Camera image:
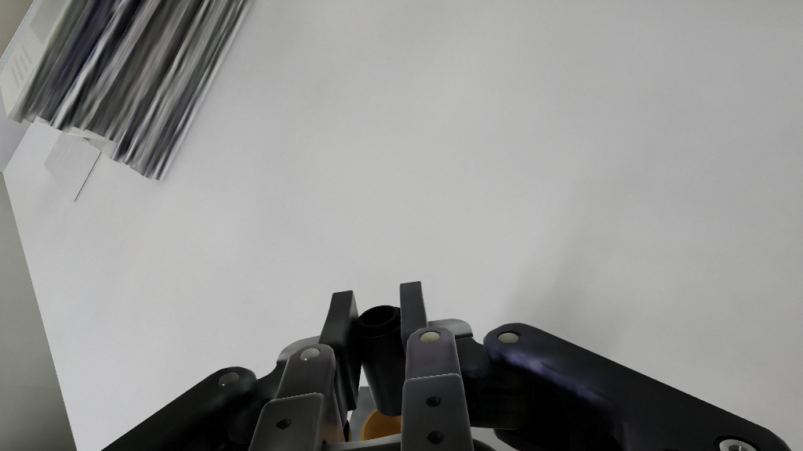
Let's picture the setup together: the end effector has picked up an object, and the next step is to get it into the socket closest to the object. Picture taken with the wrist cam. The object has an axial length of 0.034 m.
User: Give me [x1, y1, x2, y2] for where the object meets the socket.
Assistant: [270, 231, 490, 451]
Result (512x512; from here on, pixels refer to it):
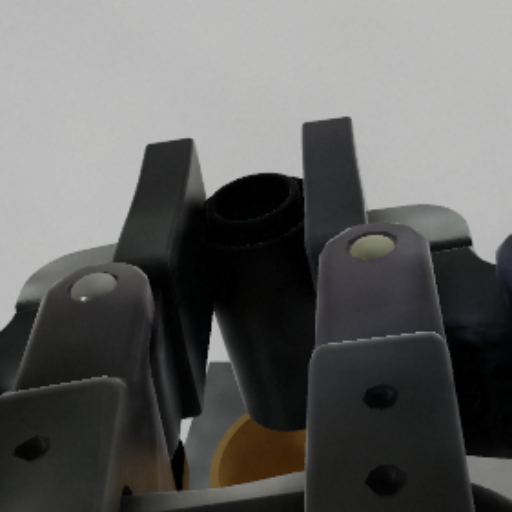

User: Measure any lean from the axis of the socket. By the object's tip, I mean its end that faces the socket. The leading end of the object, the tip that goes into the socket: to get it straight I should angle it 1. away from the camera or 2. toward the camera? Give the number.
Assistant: 1

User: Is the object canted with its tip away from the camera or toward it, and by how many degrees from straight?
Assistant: Tip toward the camera, 11°
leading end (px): (299, 393)
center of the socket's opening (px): (287, 461)
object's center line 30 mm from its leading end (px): (258, 218)
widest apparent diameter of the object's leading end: 110 px
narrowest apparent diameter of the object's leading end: 72 px
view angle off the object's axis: 53 deg
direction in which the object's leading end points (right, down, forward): [0.19, 0.94, 0.30]

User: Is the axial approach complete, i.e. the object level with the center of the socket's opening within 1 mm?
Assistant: no
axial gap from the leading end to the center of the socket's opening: 14 mm
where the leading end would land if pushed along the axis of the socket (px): (315, 455)
